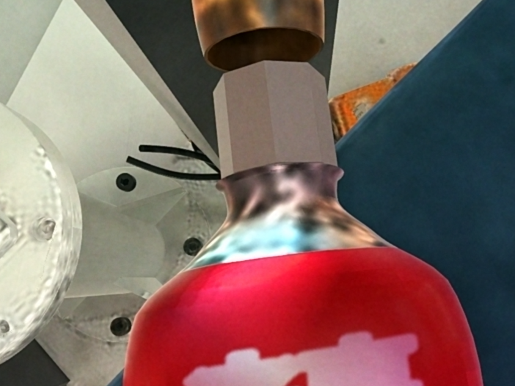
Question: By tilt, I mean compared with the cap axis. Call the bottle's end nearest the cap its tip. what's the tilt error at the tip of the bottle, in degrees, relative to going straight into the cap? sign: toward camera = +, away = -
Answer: -4.4°
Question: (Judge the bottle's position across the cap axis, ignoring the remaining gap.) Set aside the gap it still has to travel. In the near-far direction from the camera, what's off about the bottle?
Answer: It's too near the camera.
